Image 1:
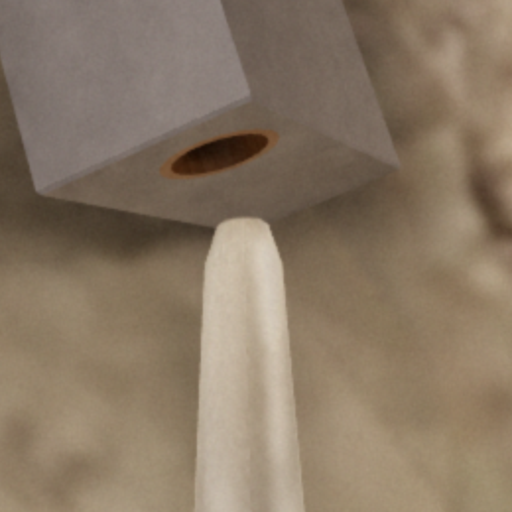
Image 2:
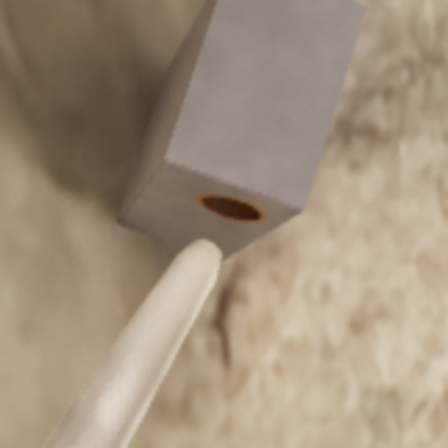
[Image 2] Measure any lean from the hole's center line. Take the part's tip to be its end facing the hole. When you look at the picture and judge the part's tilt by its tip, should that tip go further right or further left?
The tip should go further left.

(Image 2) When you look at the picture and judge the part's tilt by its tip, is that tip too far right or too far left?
The tip is too far right.

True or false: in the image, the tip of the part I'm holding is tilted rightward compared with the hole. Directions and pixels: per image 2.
True

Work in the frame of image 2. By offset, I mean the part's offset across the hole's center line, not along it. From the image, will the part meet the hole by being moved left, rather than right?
No

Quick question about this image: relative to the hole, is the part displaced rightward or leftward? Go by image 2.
It's displaced leftward.

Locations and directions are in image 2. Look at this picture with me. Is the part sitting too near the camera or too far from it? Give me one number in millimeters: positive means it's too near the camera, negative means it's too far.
-3.2 mm

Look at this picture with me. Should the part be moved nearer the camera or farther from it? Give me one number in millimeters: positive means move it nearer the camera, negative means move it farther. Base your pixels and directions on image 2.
+3.2 mm

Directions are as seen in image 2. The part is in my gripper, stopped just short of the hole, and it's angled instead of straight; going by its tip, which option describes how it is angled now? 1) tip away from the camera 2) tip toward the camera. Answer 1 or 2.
1

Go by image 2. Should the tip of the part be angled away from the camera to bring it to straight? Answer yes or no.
no
